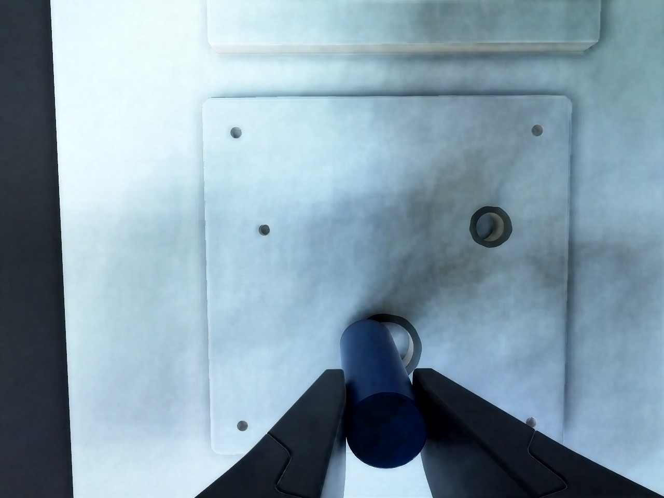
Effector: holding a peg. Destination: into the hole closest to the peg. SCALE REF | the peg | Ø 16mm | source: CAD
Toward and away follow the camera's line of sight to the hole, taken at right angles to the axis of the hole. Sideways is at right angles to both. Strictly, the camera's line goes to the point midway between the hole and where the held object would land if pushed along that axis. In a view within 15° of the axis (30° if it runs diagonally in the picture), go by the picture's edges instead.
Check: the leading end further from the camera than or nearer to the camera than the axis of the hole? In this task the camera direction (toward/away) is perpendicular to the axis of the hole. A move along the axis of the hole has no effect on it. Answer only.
Nearer

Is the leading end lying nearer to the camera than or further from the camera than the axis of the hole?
Nearer

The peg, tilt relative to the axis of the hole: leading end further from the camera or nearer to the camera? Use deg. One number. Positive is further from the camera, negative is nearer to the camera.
-4

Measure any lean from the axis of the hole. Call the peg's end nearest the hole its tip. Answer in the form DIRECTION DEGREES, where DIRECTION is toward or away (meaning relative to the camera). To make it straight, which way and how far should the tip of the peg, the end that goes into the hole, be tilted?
away 4
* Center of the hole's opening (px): (386, 349)
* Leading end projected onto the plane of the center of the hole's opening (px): (365, 341)
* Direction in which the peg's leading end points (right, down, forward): [-0.01, -0.14, 0.99]
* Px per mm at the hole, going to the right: 3.2
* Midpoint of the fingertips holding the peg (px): (371, 391)
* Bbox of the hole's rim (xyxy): [358, 322, 414, 376]
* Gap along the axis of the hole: 4 mm
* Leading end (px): (366, 344)

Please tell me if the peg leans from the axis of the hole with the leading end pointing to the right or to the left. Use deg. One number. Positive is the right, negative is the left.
2

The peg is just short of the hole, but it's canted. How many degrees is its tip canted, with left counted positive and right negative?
-2°

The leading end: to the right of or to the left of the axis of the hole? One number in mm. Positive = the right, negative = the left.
-5

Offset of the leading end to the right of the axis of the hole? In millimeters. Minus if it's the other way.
-5
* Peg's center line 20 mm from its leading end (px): (372, 371)
